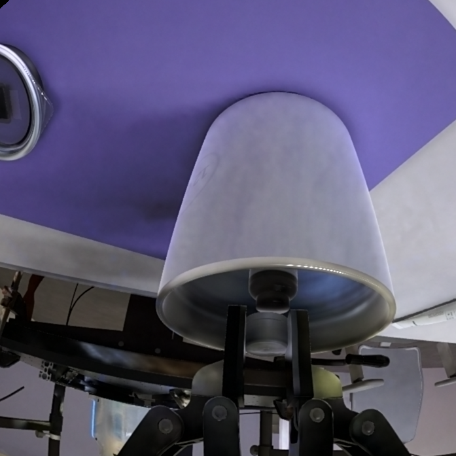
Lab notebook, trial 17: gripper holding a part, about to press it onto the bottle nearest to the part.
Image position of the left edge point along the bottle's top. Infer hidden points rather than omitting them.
(255, 307)

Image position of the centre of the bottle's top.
(272, 308)

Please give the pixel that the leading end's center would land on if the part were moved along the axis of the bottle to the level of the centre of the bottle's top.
(267, 308)

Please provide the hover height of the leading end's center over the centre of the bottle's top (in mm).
7 mm

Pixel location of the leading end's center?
(266, 322)

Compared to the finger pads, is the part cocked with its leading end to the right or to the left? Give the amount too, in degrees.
0°

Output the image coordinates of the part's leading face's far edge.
(266, 332)

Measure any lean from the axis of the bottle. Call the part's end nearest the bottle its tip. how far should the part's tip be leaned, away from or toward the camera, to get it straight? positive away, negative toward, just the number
-7°

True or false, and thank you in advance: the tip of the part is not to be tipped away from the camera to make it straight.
True

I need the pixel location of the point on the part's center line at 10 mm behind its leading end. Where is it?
(266, 342)

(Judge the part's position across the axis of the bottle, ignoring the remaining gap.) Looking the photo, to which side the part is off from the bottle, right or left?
Left

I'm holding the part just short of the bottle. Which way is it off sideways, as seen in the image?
Left.

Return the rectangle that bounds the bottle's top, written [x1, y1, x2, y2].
[255, 300, 289, 314]
